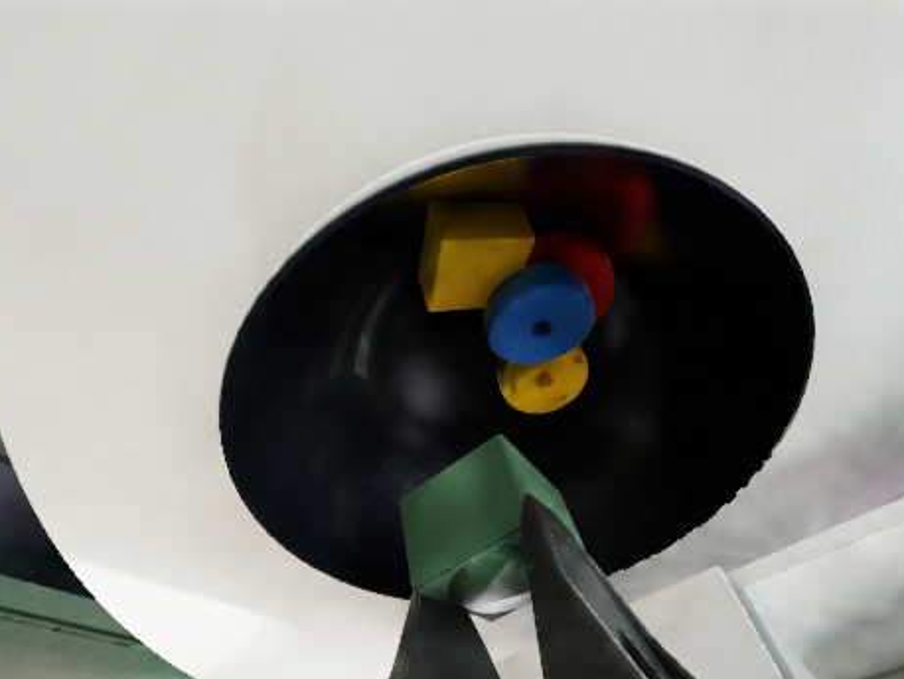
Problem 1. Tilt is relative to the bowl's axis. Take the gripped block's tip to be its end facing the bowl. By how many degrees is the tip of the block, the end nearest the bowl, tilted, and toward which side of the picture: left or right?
5° to the left
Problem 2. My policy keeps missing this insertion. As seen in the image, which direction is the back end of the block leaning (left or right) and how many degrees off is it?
Right, 5 degrees
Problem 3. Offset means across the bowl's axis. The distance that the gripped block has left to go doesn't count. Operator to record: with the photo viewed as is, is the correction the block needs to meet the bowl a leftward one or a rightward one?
Rightward
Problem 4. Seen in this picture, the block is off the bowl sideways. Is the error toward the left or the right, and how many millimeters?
Toward the left, 15 mm
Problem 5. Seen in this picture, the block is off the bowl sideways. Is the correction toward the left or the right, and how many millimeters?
Toward the right, 15 mm
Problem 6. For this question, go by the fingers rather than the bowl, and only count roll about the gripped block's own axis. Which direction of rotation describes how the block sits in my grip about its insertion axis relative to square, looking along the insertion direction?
Clockwise
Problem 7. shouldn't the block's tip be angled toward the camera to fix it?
no
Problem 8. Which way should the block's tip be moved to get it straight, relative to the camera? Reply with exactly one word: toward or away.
away
